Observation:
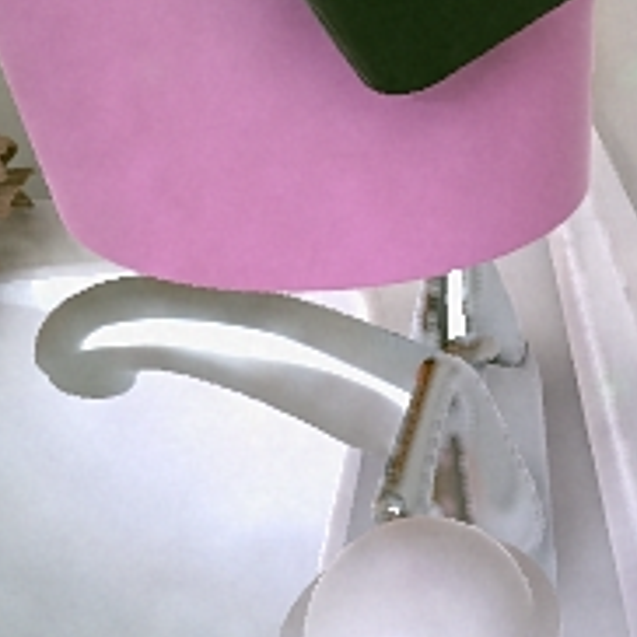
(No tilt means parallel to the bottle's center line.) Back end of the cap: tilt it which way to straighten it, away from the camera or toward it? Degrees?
Away from the camera, 4°

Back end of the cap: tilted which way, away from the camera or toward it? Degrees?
Toward the camera, 4°

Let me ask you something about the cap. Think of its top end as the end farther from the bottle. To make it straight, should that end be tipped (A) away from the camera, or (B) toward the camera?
A
